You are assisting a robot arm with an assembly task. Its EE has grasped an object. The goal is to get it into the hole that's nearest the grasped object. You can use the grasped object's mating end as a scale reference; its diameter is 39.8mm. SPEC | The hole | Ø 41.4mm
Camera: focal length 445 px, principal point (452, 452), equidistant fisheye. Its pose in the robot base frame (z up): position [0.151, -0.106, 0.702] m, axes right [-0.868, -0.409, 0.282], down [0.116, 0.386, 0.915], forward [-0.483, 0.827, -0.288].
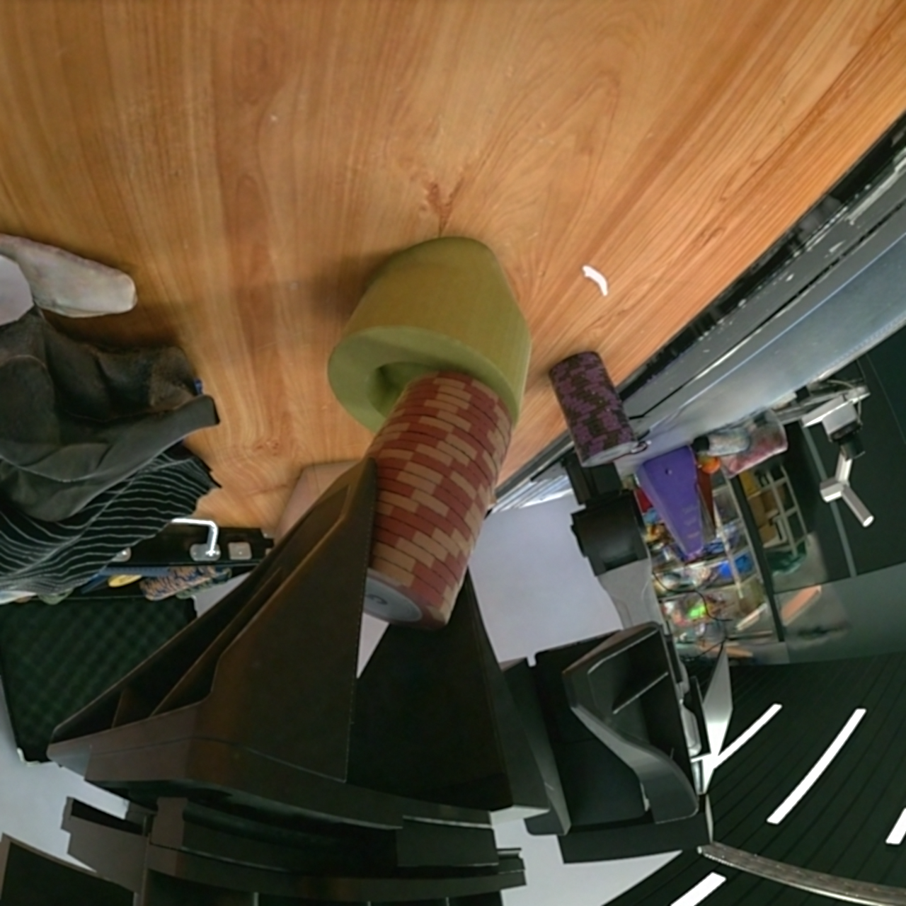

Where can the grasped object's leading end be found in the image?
(455, 417)

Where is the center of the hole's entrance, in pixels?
(419, 401)

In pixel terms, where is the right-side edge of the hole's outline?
(475, 419)

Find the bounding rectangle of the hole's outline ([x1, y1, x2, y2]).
[364, 361, 476, 435]

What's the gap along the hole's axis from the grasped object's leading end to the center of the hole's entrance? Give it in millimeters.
7.0 mm

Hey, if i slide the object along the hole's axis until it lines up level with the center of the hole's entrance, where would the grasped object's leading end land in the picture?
(460, 401)

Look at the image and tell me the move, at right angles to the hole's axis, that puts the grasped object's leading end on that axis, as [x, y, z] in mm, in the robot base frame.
[9.8, 10.1, -6.2]

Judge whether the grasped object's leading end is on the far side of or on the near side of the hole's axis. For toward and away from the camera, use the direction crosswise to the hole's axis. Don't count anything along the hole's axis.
near side

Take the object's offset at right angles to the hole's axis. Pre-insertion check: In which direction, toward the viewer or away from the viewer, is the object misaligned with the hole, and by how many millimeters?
Toward the viewer, 7.3 mm

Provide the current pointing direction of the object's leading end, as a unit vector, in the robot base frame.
[-0.66, 0.09, -0.75]

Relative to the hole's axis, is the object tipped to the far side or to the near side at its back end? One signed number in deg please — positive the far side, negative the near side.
-7

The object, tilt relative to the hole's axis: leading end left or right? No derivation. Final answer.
right

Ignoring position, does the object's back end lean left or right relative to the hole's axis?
left
